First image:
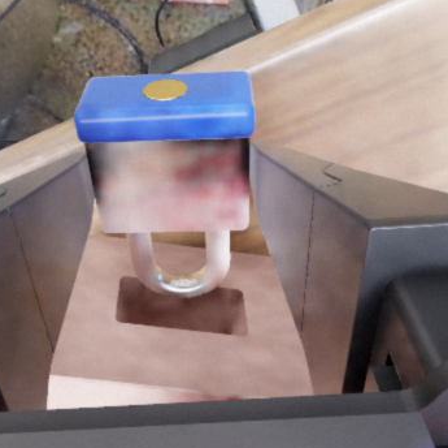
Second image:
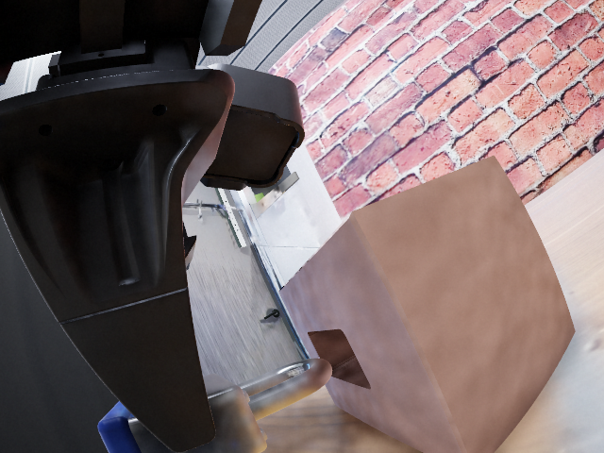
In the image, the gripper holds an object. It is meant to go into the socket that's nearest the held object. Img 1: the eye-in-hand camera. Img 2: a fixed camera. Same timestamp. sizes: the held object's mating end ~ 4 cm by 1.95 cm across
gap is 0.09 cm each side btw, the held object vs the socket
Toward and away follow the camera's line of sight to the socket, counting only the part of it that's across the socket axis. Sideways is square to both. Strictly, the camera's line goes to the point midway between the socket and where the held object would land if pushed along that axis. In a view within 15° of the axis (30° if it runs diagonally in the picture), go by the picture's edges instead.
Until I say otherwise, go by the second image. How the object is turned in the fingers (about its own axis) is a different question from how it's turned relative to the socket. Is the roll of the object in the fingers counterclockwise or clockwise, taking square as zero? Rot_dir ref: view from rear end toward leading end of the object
clockwise
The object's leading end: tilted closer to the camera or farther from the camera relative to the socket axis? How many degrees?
farther, 13 degrees
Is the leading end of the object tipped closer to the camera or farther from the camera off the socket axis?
farther
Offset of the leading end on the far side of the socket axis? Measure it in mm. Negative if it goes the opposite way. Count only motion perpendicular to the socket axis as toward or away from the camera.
0
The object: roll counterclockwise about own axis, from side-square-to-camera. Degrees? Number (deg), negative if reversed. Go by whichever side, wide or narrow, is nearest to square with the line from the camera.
-14
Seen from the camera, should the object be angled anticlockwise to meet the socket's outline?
Yes
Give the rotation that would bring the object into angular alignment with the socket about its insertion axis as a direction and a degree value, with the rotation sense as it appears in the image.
anticlockwise 2 deg
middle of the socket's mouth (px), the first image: (182, 304)
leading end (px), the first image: (183, 294)
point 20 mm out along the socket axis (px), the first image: (192, 256)
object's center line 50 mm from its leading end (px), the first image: (171, 162)
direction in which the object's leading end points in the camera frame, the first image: [0.07, 0.79, 0.61]
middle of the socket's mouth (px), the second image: (333, 356)
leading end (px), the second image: (325, 363)
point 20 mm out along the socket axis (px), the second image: (283, 383)
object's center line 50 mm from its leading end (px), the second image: (186, 422)
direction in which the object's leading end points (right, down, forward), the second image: [0.83, -0.19, 0.52]
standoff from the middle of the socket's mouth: 4 mm
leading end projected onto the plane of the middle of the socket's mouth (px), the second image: (334, 358)
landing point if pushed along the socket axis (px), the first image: (181, 303)
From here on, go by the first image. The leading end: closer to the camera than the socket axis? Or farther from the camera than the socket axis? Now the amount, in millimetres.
farther, 1 mm
